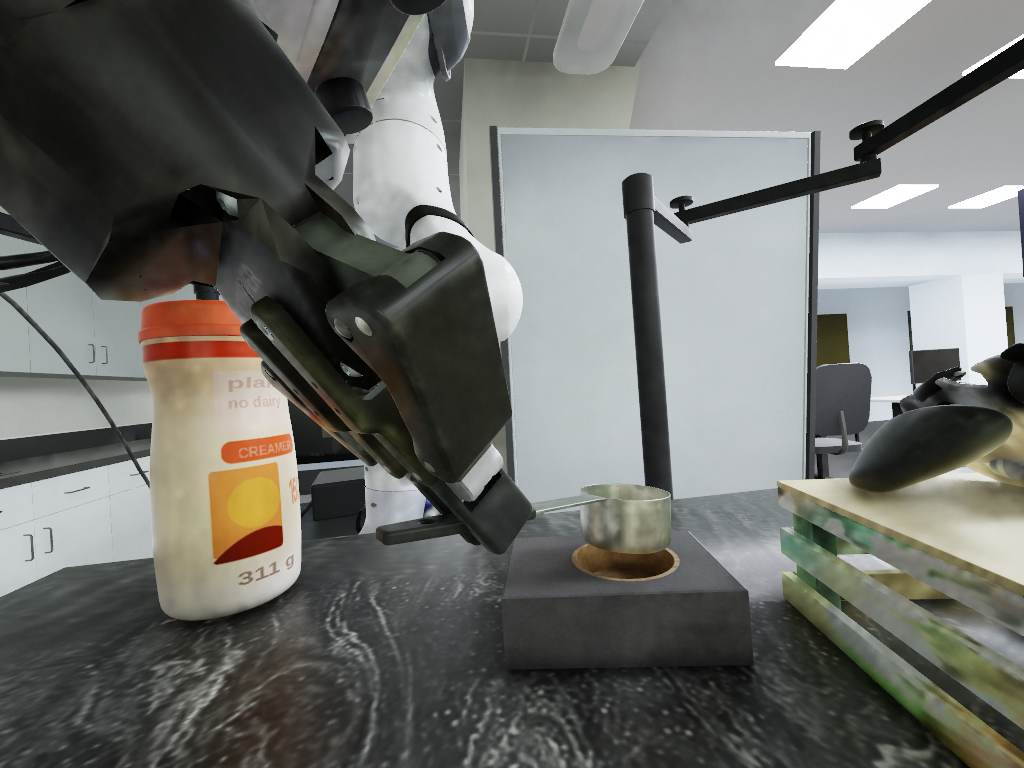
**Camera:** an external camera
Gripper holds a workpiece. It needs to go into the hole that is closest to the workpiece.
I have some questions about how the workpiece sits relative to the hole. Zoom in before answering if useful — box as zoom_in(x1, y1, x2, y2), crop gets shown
zoom_in(520, 450, 700, 630)
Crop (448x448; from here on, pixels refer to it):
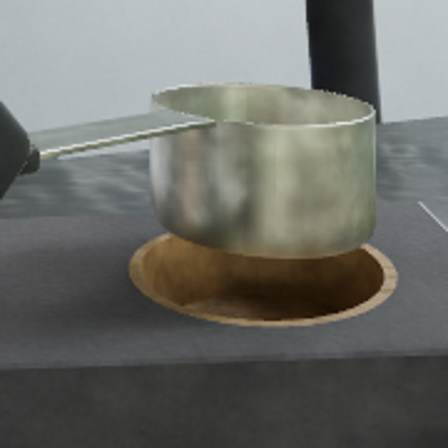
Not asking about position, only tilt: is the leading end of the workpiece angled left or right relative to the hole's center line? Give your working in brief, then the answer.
Leading end at (260, 227)
20 mm back along its center line: (260, 122)
If it were straight, that would be at (253, 123)
The difference has a component of 7.2 px right
At about 5.3 px/mm, that's 7.2 / 5.3 = 1.4 mm
Its tail end leans asin(1.4 / 20) = 4° that way, so its leading end points left
Final answer: Left
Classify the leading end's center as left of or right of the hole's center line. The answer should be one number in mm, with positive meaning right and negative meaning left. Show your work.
Leading end at (260, 227), hole at (258, 267)
Gap along the axis ≈ 7.6 mm
Pushed straight in, it lands at (263, 266)
Its miss has a component of 4.3 px right
Scale that way ≈ 5.33 px/mm
Offset = 4.3 / 5.33 = 0.8 mm
Final answer: 0.8
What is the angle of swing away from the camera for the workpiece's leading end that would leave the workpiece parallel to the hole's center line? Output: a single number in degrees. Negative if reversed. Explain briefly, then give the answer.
If it were straight, the workpiece would be seen about 70° from end-on
It's seen about 74° from end-on
Its tail end leans 74 - 70 = 4° farther from the camera, so its leading end points closer to the camera
Final answer: 4
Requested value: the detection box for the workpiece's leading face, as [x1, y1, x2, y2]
[154, 197, 372, 263]
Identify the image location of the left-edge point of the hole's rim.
(140, 264)
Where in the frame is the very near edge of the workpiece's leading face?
(263, 262)
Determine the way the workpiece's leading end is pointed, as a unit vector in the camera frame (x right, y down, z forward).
[-0.01, 1.00, -0.05]
